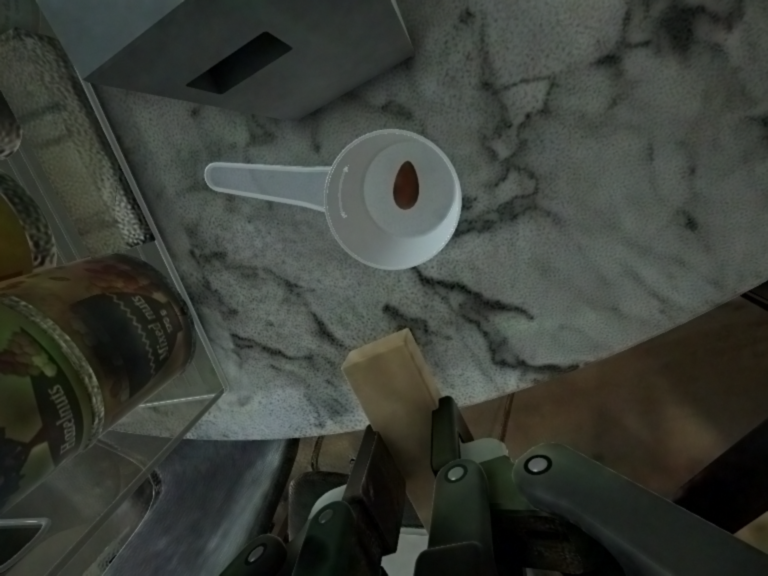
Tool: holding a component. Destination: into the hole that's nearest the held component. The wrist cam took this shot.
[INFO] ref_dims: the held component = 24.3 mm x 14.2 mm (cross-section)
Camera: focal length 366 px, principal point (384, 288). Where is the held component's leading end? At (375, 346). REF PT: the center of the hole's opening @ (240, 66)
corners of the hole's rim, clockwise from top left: (184, 85), (265, 30), (293, 48), (221, 94)
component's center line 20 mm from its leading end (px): (400, 395)
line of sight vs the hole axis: 68°
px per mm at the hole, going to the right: 3.9
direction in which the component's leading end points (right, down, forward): [-0.43, -0.89, -0.14]
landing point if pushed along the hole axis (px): (247, 81)
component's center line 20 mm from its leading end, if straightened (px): (398, 393)
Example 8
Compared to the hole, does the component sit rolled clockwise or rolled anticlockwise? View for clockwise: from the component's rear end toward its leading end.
clockwise
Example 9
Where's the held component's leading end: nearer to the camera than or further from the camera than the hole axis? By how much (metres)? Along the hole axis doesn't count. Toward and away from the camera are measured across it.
0.010 m further
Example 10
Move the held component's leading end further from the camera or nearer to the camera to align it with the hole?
nearer
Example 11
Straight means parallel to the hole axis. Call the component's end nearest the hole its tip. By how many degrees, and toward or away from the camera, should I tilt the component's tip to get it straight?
6 degrees, toward the camera.
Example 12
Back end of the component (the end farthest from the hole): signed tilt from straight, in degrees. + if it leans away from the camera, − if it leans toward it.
-6°
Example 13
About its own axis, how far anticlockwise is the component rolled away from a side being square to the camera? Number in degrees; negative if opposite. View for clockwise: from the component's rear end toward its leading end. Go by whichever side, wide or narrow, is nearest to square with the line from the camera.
+18
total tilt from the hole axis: 6°
